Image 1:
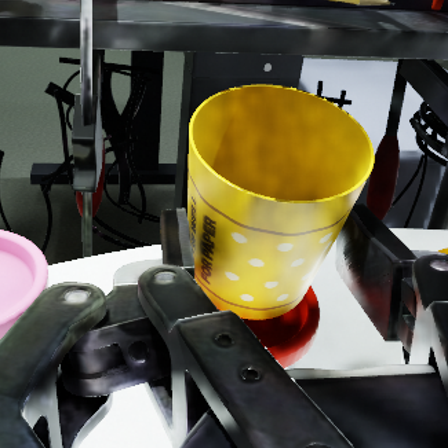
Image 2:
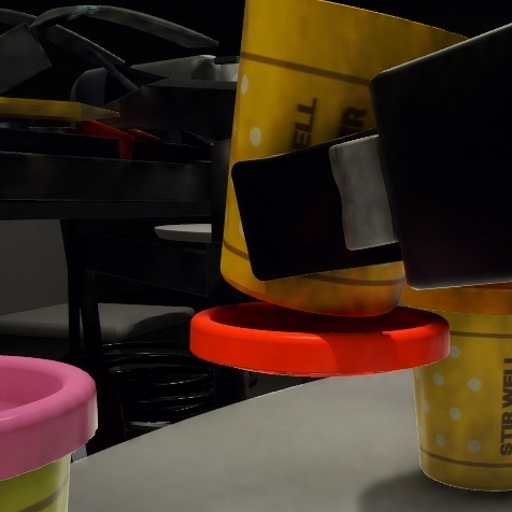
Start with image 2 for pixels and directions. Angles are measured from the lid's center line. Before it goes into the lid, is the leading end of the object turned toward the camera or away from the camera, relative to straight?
away

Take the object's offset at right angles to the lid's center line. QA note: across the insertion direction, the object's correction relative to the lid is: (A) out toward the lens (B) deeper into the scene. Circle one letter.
A

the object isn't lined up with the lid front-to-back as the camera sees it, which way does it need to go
forward, toward the camera

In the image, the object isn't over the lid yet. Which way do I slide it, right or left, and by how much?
Right, 2.7 mm

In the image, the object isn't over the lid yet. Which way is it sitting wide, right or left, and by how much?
Left, 2.7 mm

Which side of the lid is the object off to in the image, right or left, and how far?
Left, 2.7 mm

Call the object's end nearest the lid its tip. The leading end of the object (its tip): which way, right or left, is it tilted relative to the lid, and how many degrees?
Left, 11°

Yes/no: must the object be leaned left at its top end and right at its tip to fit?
yes
